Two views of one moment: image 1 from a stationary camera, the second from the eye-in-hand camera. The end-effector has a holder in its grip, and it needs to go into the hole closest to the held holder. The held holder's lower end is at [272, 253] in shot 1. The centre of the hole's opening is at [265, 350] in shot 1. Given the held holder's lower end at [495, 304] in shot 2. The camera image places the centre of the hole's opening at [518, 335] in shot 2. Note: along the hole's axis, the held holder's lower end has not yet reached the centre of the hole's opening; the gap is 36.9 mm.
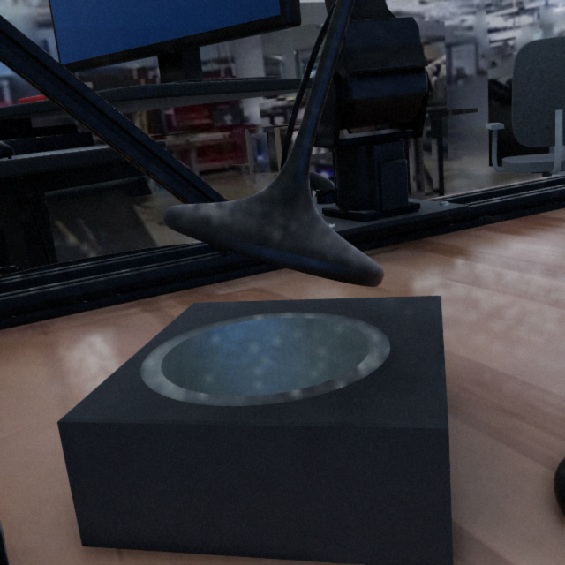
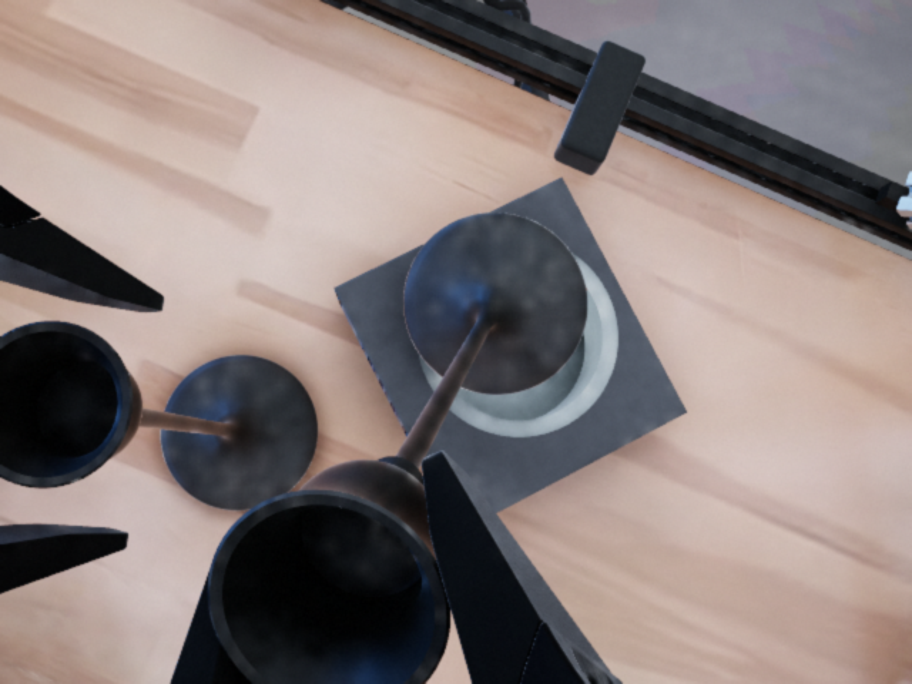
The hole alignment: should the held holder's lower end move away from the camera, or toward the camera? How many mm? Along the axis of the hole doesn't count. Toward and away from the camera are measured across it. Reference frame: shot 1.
14 mm away

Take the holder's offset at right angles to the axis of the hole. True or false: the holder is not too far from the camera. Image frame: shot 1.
True

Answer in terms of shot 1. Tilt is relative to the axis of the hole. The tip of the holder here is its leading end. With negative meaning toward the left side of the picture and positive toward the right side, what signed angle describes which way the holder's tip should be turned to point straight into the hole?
+22°

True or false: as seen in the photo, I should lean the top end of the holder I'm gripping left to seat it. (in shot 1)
True

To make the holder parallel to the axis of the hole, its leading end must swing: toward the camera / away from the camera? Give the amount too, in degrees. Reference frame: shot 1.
7 deg away

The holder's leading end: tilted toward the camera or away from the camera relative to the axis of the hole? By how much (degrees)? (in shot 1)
7 deg toward

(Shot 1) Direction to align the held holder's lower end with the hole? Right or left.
Left

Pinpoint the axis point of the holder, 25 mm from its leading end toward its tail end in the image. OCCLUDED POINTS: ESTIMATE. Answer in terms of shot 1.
[295, 174]

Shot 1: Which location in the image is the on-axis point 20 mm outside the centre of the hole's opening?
[259, 295]

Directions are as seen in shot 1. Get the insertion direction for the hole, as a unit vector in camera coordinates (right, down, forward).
[0.09, 0.96, 0.26]

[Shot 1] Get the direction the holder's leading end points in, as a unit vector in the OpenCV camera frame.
[-0.28, 0.95, 0.12]

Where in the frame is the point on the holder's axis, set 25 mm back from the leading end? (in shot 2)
[488, 316]

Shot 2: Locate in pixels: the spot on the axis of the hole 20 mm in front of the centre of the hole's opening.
[524, 328]

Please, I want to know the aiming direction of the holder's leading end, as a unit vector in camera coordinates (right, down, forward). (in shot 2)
[0.14, -0.22, 0.97]

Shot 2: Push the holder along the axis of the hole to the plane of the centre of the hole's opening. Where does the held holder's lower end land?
[485, 318]

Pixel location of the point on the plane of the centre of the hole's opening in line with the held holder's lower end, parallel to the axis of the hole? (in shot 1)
[283, 364]

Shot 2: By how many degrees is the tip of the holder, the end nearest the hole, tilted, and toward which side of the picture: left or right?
12° to the right

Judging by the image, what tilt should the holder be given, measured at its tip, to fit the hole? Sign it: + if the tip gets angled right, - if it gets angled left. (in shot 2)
-12°
